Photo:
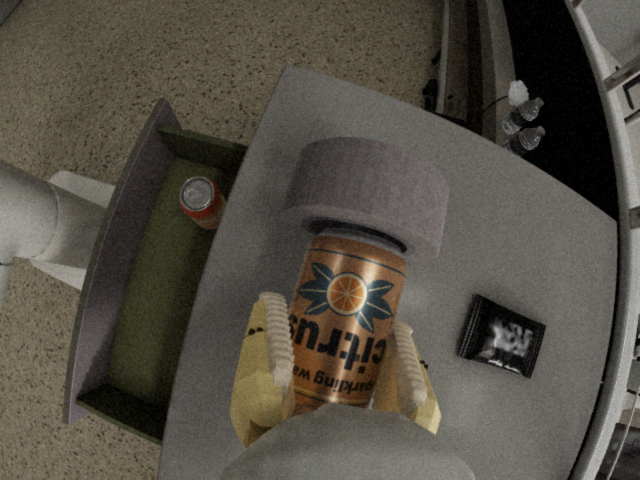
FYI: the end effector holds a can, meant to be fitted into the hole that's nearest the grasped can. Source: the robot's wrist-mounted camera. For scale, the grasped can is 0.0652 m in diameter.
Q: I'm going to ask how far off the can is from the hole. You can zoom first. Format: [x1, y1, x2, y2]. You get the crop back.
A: [210, 220, 470, 480]
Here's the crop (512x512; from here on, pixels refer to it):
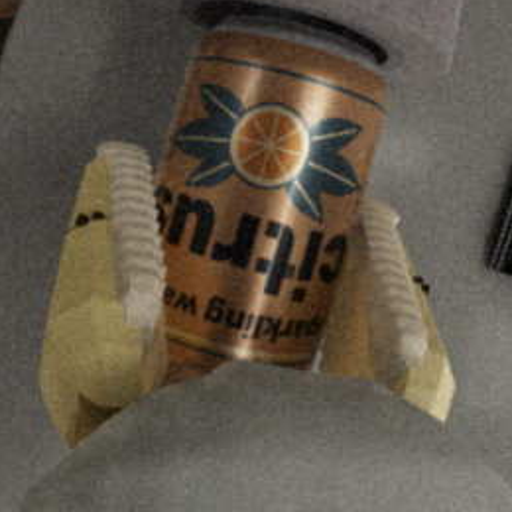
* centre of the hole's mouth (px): (290, 37)
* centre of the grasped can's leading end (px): (299, 43)
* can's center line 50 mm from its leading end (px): (258, 192)
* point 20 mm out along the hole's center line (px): (275, 95)
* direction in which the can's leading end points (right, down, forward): [0.27, -0.94, 0.19]
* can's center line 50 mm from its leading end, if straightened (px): (259, 193)
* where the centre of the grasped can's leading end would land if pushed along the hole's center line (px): (300, 37)
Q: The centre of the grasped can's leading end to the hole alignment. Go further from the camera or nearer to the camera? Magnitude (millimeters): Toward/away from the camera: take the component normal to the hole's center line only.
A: Can't tell exactly from this view: somewhere between 1.0 mm further and 13.0 mm further. A closer look or another angle would help.
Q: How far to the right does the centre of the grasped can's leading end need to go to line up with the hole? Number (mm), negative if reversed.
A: -3.2
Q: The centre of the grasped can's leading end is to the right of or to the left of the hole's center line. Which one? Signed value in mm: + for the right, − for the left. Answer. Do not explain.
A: 3.2
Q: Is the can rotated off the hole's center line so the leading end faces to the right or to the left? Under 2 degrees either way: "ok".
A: ok
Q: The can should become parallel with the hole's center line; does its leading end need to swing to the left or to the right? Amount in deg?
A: left, 0.4 degrees
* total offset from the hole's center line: 5.0 mm
